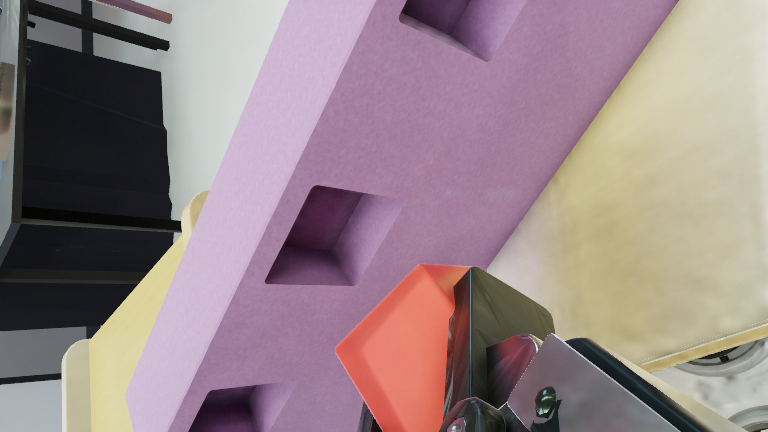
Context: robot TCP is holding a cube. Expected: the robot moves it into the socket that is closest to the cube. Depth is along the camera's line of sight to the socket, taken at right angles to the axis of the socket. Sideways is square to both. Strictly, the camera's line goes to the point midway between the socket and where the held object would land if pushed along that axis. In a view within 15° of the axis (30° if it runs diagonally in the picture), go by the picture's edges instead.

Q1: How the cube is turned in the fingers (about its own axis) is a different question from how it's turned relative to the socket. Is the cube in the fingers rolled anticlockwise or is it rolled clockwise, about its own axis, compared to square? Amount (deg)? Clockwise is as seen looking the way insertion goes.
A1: 10° clockwise

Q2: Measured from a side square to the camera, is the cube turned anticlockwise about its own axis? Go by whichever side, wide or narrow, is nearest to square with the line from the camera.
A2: yes

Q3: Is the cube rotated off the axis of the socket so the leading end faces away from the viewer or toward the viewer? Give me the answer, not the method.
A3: toward

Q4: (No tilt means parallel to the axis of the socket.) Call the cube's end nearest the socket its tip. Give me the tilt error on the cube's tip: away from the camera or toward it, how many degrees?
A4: Toward the camera, 13°

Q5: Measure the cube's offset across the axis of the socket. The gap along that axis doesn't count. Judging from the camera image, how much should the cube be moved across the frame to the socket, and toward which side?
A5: 5.3 mm toward the left

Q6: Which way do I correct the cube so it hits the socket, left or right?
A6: left

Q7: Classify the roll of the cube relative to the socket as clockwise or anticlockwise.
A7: clockwise
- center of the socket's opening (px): (337, 240)
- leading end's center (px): (407, 304)
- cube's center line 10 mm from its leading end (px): (432, 339)
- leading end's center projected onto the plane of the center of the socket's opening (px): (353, 229)
